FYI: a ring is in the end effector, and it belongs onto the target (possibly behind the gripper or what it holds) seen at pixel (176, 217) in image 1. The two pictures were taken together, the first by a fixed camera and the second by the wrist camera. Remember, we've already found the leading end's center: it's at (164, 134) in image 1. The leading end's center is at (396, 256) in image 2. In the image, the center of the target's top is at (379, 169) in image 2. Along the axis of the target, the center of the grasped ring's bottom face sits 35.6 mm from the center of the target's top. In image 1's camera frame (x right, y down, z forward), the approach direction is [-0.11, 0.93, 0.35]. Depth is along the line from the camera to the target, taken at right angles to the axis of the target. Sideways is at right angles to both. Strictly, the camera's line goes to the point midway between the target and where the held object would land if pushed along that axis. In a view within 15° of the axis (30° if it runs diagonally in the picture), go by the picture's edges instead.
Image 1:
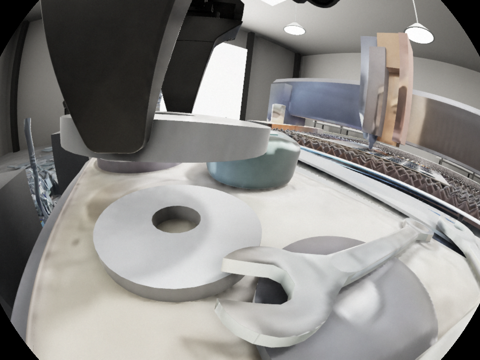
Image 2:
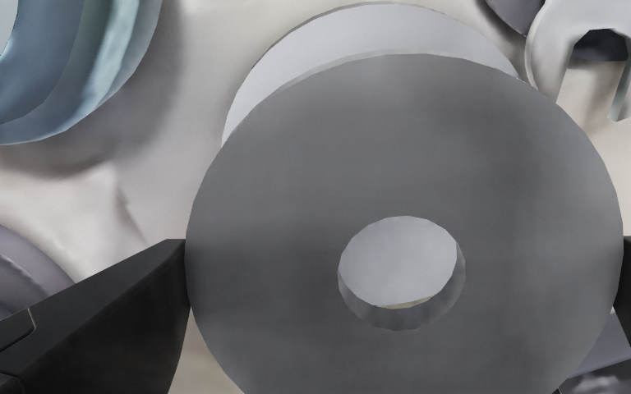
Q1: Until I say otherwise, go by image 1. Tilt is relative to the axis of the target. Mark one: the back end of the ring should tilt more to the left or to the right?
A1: left
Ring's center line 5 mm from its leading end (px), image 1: (165, 120)
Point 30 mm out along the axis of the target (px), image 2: (392, 224)
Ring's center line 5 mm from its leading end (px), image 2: (399, 268)
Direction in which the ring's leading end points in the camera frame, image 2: [0.02, -0.34, 0.94]
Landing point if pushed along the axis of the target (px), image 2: (380, 184)
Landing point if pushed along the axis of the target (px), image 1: (167, 217)
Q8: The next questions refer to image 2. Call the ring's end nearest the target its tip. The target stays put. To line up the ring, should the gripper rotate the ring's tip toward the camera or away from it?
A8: Rotate the tip 3.0° toward the camera.
